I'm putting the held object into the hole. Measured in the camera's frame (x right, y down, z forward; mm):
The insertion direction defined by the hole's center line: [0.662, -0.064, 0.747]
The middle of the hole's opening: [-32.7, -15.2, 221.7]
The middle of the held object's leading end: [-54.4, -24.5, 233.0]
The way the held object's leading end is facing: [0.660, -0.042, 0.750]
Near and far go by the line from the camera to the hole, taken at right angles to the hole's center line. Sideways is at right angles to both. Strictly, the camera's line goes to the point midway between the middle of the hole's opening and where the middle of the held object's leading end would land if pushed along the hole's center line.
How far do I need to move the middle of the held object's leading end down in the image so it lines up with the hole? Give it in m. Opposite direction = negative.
0.0082
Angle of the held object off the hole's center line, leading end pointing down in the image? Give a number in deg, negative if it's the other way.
1
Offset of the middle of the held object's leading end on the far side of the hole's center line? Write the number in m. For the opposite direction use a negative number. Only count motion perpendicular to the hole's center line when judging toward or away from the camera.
0.0243
